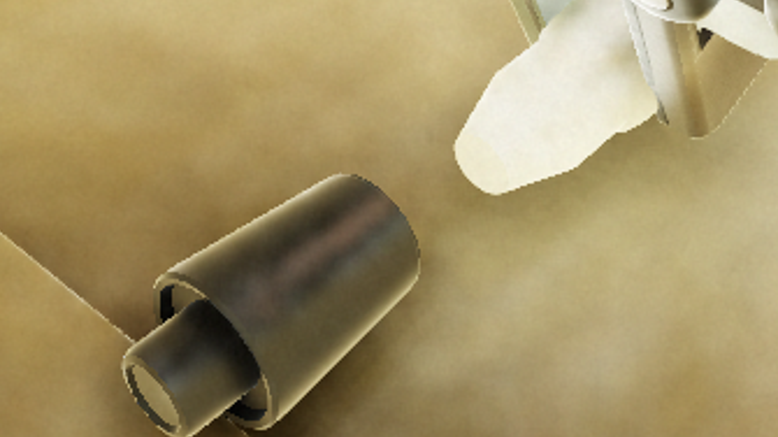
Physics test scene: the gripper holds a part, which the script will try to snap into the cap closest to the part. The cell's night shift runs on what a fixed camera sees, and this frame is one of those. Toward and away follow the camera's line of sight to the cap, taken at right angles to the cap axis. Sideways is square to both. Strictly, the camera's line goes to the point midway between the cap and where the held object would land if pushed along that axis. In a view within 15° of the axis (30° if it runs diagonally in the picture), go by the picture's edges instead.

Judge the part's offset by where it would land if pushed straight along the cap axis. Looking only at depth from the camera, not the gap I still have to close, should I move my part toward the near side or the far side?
Toward the far side.
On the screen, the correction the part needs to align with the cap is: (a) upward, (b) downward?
(a) upward
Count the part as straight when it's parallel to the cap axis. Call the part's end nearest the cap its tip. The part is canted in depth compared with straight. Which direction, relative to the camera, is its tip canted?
Away from the camera
